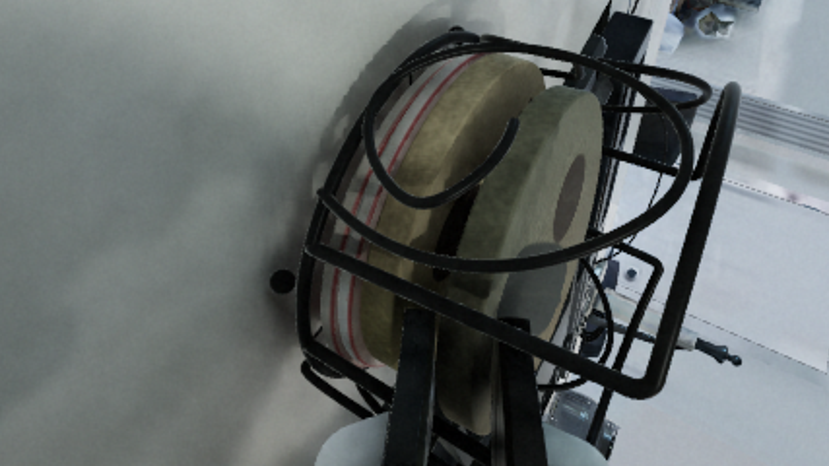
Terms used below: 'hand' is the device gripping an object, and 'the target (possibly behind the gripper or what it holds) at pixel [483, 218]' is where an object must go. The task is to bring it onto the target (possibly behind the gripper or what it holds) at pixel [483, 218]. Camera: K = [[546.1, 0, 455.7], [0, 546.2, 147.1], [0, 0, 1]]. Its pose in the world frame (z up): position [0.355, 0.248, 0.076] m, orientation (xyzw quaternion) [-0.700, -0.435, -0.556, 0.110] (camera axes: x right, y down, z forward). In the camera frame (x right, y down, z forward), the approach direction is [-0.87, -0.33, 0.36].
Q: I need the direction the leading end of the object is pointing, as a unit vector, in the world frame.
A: [0.09, -0.01, -1.00]
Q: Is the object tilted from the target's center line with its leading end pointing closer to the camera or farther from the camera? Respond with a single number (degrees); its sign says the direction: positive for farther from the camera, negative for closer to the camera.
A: 4
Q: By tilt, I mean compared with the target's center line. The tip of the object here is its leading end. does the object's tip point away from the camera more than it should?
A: yes
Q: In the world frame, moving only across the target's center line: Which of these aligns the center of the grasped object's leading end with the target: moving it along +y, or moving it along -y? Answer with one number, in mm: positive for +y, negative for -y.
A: 3.4
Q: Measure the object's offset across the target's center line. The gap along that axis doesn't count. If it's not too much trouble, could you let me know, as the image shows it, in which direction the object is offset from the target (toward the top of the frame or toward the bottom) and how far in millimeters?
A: Toward the bottom of the frame, 4.2 mm
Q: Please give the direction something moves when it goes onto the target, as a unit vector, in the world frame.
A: [0.00, 0.00, -1.00]
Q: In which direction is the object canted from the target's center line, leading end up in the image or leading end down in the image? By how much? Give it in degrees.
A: 4° down
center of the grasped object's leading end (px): (519, 249)
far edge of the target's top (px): (514, 233)
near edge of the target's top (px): (427, 192)
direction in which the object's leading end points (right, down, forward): [-0.88, -0.25, 0.41]
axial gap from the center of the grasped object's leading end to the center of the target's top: 13.8 mm
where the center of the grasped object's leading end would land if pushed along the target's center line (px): (478, 231)
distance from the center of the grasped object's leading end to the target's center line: 4.2 mm
